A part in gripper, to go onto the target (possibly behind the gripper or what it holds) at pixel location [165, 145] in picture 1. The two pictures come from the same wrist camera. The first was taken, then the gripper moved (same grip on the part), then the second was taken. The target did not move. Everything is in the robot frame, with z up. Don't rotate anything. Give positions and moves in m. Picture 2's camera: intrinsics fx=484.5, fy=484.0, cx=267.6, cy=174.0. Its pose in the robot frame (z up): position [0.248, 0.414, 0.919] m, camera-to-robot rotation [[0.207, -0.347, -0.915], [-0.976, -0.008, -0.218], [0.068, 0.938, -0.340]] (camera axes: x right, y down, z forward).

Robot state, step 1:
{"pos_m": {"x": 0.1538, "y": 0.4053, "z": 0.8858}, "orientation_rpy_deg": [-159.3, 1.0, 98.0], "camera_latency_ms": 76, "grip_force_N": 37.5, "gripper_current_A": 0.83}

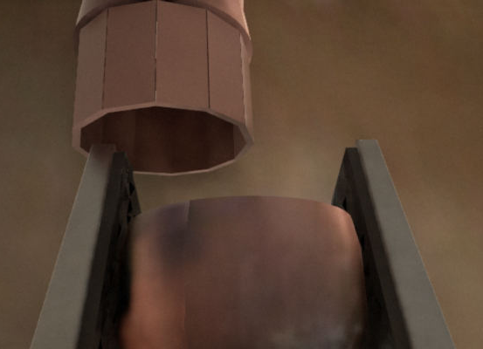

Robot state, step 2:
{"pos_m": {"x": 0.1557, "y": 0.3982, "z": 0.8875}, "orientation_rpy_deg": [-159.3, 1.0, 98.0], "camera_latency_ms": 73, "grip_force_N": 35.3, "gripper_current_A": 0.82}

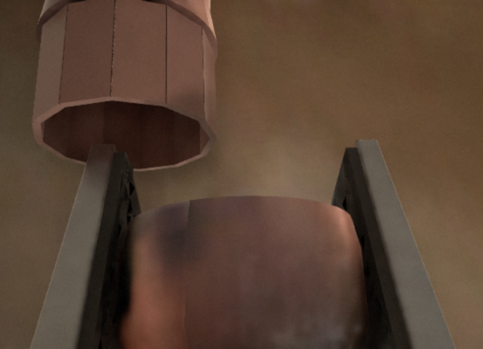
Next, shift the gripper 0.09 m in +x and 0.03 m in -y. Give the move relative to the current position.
{"x": 0.0900, "y": -0.0300, "z": 0.0000}

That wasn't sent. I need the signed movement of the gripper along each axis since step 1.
{"x": 0.0019, "y": -0.0071, "z": 0.0017}

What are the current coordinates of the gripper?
{"x": 0.1557, "y": 0.3982, "z": 0.8875}
